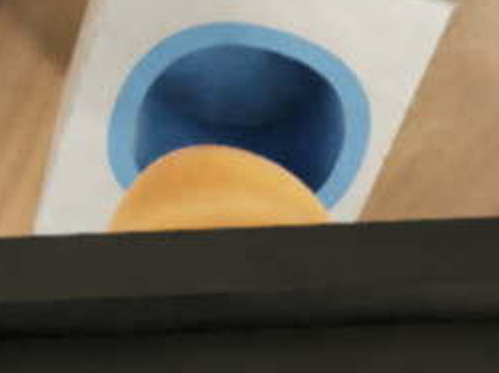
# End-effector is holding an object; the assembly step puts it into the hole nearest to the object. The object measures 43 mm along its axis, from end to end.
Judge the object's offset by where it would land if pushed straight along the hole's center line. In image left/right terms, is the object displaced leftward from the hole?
Yes
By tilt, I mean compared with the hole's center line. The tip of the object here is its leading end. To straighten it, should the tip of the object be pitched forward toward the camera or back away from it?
The tip should be pitched forward toward the camera.
